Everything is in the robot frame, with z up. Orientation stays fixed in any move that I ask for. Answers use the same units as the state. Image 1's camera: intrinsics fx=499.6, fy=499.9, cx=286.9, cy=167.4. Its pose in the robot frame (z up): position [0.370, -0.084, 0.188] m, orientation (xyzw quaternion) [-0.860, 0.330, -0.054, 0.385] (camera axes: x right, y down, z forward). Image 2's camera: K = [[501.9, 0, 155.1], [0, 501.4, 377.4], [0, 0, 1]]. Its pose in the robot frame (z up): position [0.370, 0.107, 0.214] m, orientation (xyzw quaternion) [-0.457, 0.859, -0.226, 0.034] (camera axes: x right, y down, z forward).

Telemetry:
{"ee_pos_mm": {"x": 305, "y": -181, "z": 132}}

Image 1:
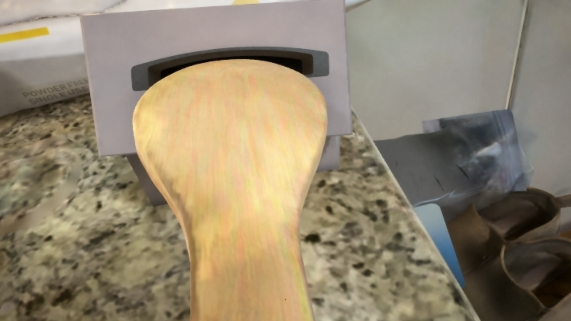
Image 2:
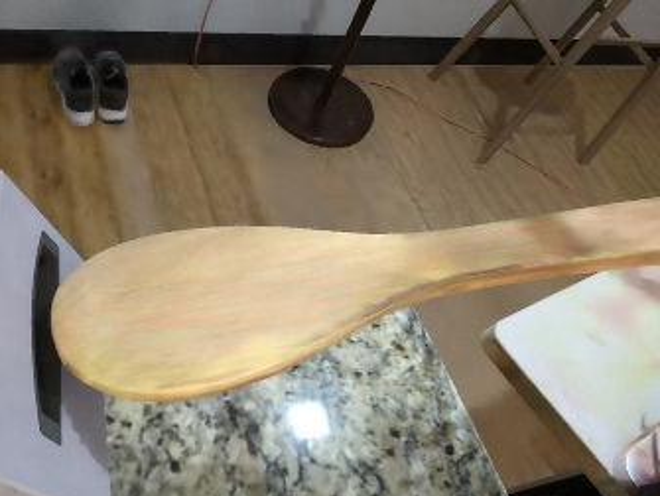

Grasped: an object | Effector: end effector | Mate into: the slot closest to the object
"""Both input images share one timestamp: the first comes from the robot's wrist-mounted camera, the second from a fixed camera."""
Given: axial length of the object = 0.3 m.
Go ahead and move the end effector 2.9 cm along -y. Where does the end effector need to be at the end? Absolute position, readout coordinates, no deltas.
{"x": 305, "y": -210, "z": 132}
